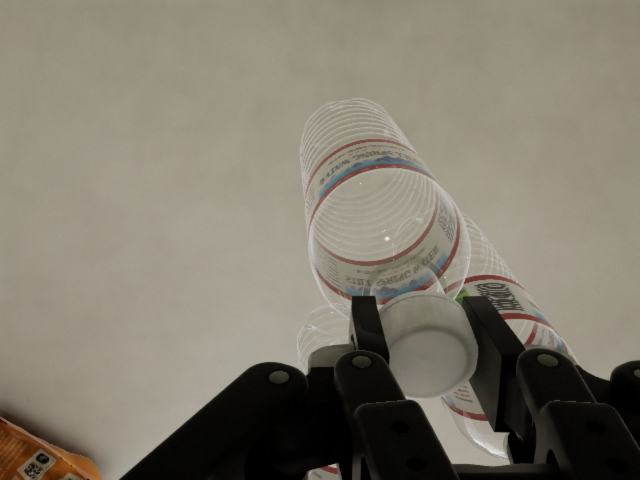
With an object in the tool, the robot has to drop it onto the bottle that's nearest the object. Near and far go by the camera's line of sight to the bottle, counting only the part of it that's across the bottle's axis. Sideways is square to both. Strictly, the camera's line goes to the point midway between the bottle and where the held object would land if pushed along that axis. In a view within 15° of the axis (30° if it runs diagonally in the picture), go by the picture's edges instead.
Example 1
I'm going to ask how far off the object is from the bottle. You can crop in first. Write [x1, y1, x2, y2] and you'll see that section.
[280, 190, 510, 420]
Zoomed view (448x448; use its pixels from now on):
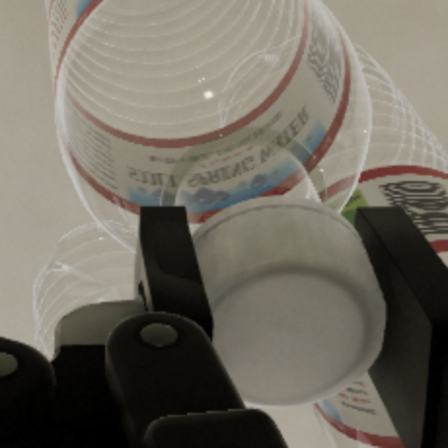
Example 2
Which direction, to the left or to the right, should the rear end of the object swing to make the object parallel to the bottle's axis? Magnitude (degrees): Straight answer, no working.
3° right
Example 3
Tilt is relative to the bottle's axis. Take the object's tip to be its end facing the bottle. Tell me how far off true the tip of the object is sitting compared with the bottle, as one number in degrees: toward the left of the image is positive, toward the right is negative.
-3°
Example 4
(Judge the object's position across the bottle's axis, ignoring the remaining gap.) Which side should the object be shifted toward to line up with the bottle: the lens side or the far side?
the far side
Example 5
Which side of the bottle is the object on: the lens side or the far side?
the lens side
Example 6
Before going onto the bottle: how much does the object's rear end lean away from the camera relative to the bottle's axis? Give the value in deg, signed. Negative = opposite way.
-1
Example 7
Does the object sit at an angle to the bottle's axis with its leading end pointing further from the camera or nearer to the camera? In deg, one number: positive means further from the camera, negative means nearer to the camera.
1
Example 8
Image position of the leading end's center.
(270,274)
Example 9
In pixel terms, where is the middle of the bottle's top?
(244,204)
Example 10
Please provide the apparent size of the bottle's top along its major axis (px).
169
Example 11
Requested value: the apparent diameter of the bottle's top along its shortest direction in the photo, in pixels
139
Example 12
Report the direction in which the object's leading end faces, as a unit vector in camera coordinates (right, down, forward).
[-0.01, -0.44, 0.90]
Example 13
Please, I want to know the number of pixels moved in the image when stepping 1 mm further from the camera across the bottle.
4.7
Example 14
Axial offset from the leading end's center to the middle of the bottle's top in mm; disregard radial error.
29.0 mm
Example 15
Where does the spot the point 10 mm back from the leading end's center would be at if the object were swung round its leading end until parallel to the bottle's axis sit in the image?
(286,316)
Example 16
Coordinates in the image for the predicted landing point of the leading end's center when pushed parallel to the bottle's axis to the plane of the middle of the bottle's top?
(233,176)
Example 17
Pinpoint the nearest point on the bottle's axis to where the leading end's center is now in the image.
(282,305)
